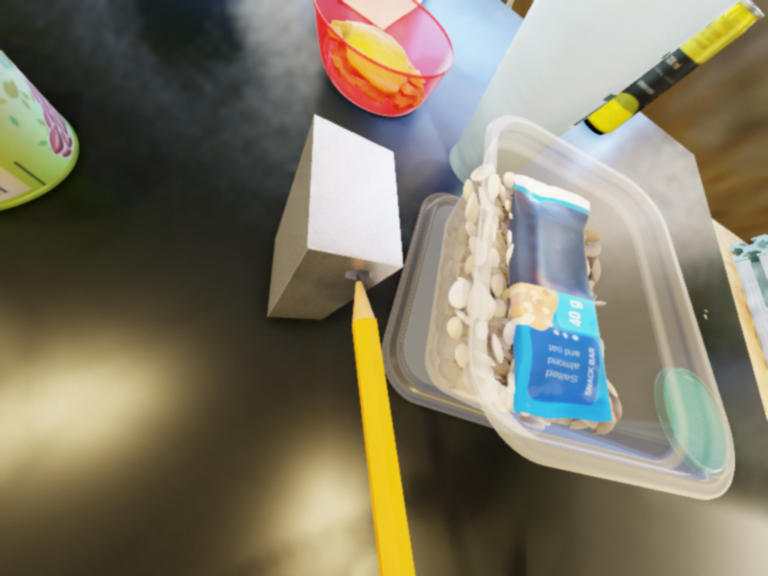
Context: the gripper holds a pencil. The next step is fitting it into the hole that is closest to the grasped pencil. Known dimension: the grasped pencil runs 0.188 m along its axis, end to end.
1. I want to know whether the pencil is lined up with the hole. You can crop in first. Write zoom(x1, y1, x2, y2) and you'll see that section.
zoom(290, 250, 410, 370)
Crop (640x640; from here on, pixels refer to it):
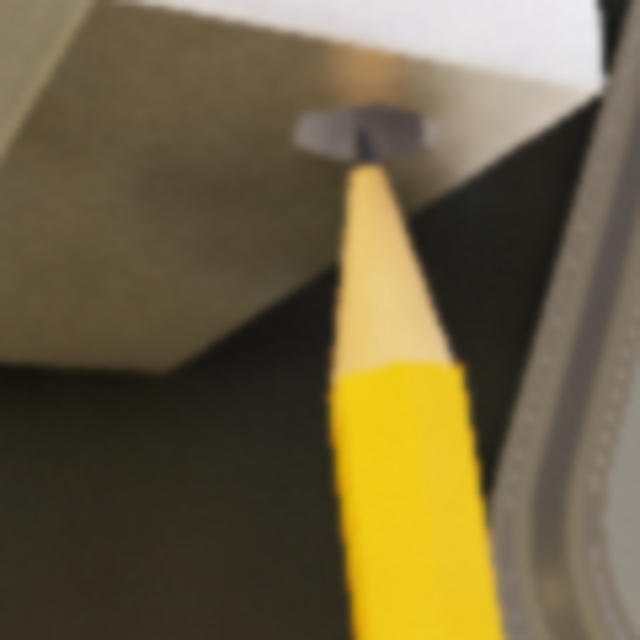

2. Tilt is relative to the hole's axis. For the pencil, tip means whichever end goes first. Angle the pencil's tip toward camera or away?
toward

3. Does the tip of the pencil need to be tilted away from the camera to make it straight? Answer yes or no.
no

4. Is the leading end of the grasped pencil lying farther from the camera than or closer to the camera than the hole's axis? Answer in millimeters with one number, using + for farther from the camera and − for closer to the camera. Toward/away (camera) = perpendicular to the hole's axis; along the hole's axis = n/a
-3

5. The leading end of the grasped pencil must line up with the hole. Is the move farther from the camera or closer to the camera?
farther

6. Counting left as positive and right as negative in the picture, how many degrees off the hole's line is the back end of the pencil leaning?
-6°

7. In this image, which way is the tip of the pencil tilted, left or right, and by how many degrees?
Left, 6 degrees
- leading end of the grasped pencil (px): (361, 129)
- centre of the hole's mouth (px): (366, 134)
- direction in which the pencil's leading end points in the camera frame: [-0.16, -0.92, 0.36]
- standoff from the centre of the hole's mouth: 1 mm
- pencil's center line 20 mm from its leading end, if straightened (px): (368, 457)
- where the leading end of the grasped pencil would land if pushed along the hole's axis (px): (361, 119)
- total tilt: 7°
